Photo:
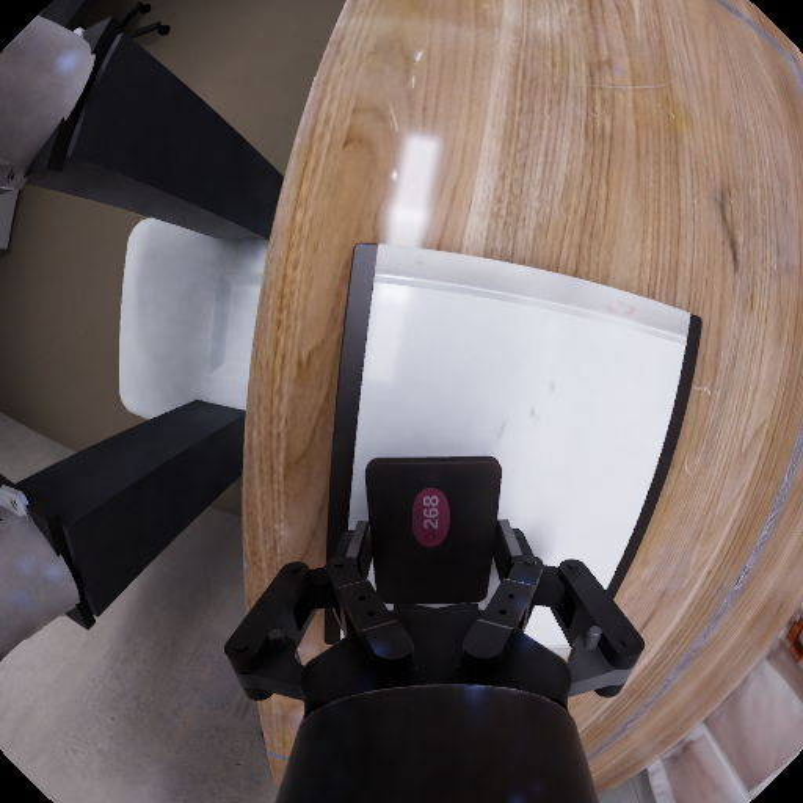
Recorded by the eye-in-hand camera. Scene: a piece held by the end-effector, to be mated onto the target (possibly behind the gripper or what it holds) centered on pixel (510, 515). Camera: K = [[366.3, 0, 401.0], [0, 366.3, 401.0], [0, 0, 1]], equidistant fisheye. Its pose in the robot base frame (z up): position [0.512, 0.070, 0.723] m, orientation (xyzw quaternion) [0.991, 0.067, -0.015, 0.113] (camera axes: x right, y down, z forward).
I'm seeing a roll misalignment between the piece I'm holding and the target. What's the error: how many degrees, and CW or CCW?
9.0° CCW
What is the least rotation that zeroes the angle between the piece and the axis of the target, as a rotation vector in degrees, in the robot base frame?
[-4, 0, 0]
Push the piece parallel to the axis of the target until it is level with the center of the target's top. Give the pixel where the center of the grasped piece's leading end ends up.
(431, 518)
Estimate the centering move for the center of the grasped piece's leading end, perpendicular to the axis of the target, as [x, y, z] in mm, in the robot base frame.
[46.4, 6.7, 0.0]
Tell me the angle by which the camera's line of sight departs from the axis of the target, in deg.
33.8°
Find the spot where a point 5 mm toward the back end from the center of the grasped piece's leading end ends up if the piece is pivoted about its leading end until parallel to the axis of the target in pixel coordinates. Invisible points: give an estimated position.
(433, 542)
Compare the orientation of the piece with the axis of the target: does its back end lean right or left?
left
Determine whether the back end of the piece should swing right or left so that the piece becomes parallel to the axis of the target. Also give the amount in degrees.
right, 1.5°
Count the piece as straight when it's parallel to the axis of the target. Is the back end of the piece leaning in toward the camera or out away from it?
away
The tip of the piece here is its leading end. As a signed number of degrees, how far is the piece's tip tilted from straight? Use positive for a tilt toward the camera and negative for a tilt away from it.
+3.4°
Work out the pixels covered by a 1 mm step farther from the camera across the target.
1.4
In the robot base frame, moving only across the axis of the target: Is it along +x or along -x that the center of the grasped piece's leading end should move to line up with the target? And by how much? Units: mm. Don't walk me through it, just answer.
+x, 46.4 mm
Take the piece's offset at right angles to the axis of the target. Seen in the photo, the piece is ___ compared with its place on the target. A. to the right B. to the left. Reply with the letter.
B
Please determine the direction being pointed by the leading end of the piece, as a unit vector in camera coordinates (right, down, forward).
[0.05, -0.28, 0.96]
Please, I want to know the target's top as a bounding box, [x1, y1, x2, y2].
[323, 240, 704, 656]
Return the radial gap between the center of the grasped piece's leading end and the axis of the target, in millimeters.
46.9 mm
